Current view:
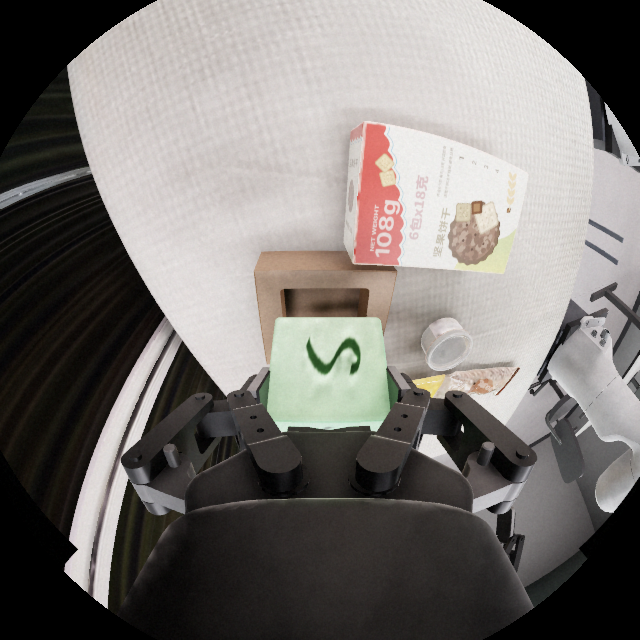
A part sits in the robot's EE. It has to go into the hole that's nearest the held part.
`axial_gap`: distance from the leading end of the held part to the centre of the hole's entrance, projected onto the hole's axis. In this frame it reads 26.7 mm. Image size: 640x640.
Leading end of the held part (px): [328, 341]
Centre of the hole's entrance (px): [325, 323]
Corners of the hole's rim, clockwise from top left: [280, 288], [371, 288], [360, 351], [285, 353]
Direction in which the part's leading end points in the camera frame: [0.01, -0.83, 0.56]
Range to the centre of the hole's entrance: 21.5 cm
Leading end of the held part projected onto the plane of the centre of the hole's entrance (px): [325, 320]
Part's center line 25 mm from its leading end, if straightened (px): [331, 364]
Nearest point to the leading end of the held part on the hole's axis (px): [327, 344]
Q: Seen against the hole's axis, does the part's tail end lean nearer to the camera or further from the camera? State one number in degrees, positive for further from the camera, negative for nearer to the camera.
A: 19.0
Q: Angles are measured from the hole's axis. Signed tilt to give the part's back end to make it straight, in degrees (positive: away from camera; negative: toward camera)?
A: -19.0°
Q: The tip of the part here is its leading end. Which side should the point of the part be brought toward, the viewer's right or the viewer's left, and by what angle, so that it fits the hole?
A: The viewer's left, 6.4°
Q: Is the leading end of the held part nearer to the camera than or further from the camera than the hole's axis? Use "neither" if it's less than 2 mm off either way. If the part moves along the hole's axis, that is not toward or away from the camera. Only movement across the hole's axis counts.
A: Nearer
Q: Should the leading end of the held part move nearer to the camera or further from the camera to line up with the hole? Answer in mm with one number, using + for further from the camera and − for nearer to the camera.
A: 3.1
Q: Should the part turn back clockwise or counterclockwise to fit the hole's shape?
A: clockwise
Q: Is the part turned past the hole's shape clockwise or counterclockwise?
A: counterclockwise
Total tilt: 20.1°
